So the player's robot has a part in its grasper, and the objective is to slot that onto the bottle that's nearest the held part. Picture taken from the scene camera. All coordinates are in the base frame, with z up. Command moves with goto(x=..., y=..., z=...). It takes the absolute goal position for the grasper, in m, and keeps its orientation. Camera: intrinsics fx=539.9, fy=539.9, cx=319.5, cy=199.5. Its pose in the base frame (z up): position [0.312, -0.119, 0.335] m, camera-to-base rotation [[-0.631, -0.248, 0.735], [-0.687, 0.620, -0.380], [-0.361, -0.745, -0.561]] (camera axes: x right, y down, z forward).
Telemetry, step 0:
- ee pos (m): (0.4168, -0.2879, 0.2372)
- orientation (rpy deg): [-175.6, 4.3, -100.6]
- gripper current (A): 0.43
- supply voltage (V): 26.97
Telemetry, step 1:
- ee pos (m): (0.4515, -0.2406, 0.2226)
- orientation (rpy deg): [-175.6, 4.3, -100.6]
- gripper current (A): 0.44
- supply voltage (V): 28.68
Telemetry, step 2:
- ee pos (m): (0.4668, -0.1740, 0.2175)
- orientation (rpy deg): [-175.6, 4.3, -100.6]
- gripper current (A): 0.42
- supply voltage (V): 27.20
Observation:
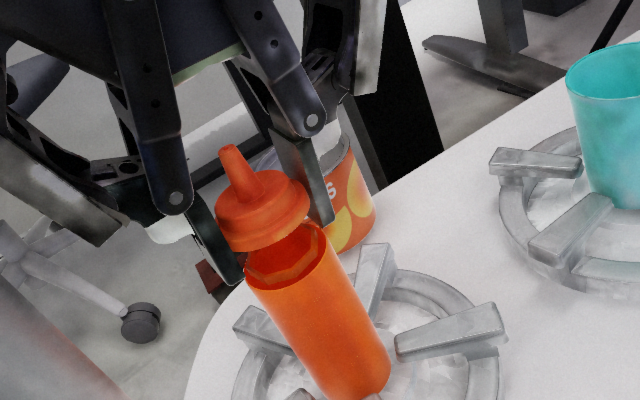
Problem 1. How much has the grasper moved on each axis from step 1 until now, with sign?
(0.0153, 0.0666, -0.0051)
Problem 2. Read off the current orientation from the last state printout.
[-175.6, 4.3, -100.6]
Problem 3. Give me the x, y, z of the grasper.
(0.4668, -0.1740, 0.2175)
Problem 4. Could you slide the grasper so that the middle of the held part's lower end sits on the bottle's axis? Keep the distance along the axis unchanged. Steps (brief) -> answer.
Now at (0.4668, -0.1740, 0.2175)
Move by (0.0032, -0.0010, 0.0000)
x: 0.4668 + 0.0032 = 0.4700
y: -0.1740 - 0.0010 = -0.1750
z: 0.2175 + 0.0000 = 0.2175
Final answer: goto(x=0.4700, y=-0.1750, z=0.2175)
